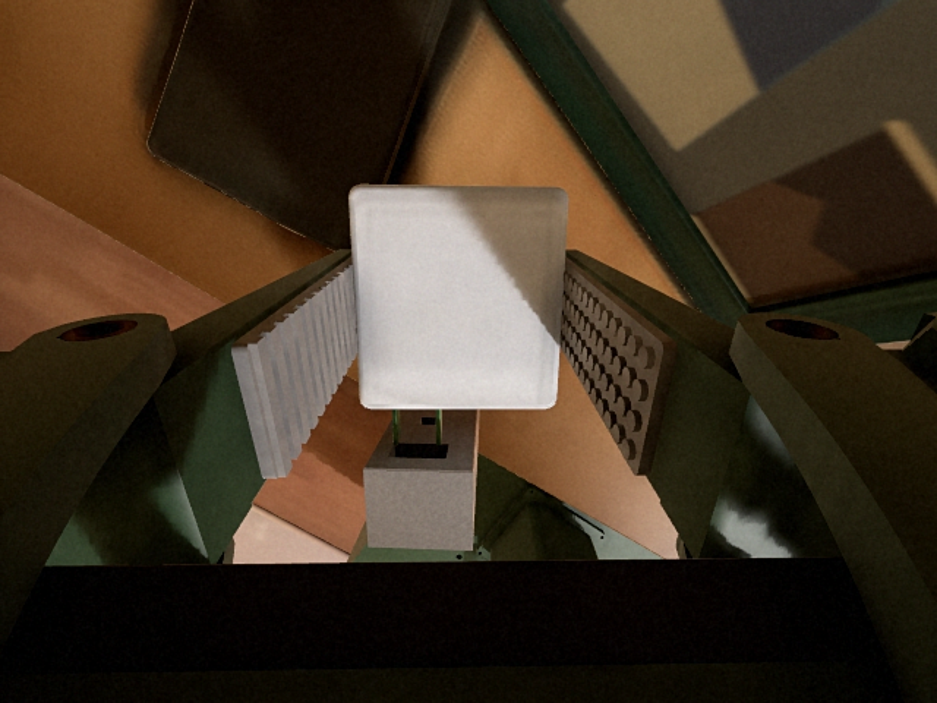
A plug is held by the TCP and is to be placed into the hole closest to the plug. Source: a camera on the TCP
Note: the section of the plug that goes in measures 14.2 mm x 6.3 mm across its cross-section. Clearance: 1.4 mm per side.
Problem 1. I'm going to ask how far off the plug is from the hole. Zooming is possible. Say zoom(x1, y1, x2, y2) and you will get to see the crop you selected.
zoom(310, 240, 540, 470)
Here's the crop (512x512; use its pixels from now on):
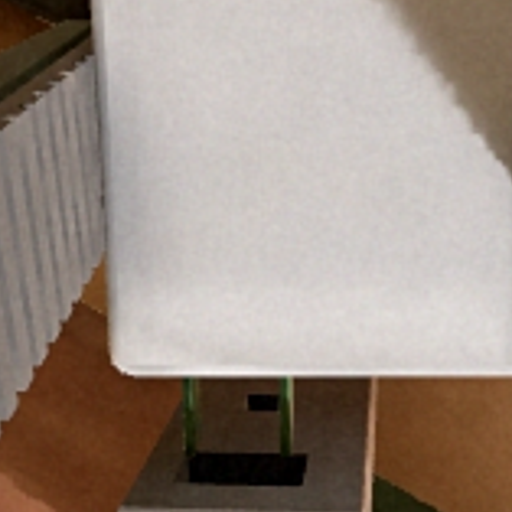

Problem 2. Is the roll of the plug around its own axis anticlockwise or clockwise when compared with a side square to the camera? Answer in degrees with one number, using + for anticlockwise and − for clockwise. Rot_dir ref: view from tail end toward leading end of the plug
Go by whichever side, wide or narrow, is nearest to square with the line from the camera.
-6.2

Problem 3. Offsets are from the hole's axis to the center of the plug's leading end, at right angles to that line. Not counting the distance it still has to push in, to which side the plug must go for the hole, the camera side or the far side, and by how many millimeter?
To the camera side, 2.6 mm.

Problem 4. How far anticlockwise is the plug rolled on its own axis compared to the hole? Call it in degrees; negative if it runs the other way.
3.9
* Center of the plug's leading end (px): (239, 447)
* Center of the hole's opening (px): (242, 468)
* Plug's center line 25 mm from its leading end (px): (236, 270)
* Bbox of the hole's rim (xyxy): [171, 451, 308, 486]
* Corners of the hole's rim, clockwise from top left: (187, 451), (308, 454), (302, 486), (171, 483)
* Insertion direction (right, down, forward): [0.00, 0.97, 0.24]
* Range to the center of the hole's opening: 12.7 cm
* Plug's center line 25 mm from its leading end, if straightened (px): (234, 271)
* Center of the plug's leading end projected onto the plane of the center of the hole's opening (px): (240, 459)
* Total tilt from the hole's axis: 0.8°
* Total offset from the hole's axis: 2.6 mm
